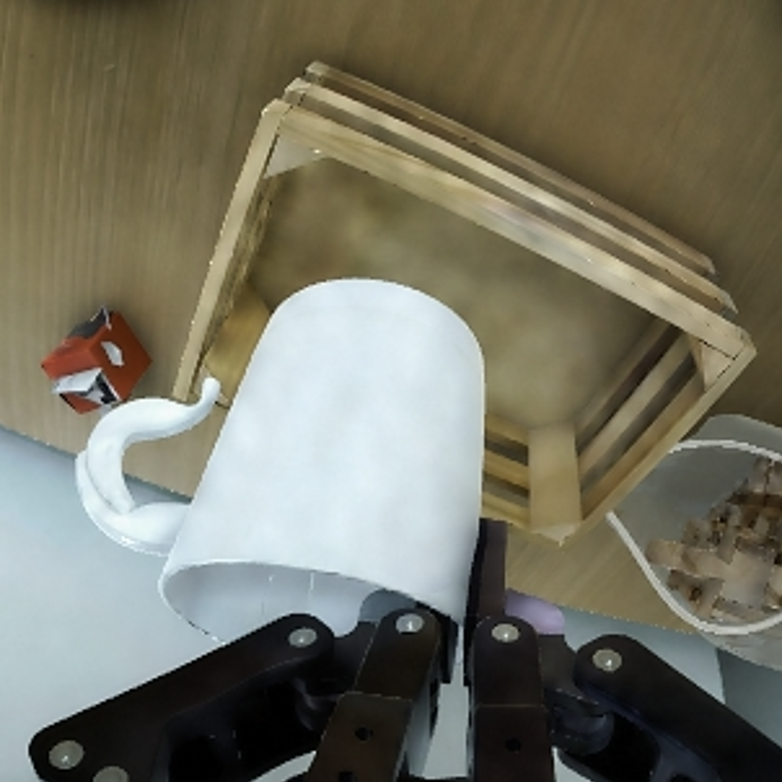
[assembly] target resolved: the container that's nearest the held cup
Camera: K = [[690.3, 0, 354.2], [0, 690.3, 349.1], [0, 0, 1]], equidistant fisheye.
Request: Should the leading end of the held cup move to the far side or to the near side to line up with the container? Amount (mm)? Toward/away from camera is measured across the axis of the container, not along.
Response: 7.6 mm to the far side
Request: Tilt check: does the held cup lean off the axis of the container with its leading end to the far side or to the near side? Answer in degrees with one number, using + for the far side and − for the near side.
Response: -10.7
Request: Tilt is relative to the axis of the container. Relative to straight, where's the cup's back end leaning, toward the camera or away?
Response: It's leaning away from the camera.
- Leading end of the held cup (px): (372, 361)
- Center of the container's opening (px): (449, 377)
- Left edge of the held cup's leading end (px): (265, 343)
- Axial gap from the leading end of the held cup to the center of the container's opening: 8.0 mm
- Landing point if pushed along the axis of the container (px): (376, 344)
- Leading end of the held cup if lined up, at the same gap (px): (448, 394)
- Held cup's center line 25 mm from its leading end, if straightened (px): (358, 418)
